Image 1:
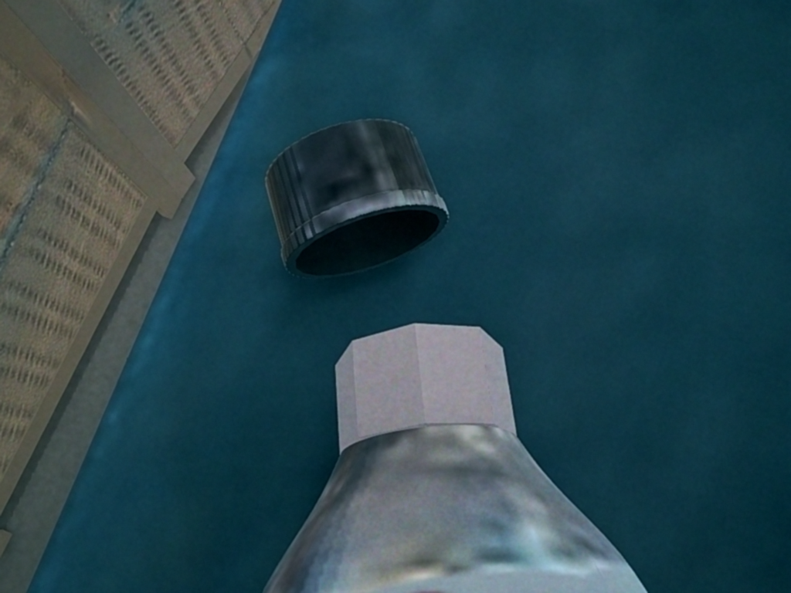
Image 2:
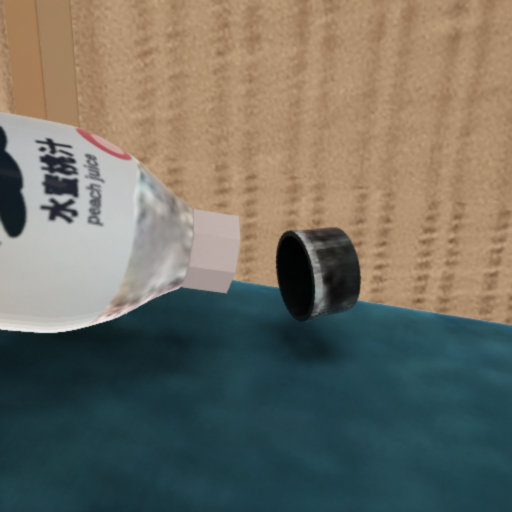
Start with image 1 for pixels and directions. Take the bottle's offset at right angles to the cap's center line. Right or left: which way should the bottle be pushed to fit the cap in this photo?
It should be pushed to the left.
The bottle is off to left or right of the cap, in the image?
Right
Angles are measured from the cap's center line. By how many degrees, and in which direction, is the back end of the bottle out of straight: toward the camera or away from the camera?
12°, toward the camera
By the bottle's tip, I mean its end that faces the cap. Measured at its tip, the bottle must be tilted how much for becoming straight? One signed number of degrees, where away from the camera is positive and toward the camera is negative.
-12°
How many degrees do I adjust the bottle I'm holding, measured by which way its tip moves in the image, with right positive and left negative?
-12°
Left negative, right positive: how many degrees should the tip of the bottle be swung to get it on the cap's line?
-12°
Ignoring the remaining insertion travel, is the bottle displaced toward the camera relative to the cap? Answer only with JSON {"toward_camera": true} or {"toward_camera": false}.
{"toward_camera": true}
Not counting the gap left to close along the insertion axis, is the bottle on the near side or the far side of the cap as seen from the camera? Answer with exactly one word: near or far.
near
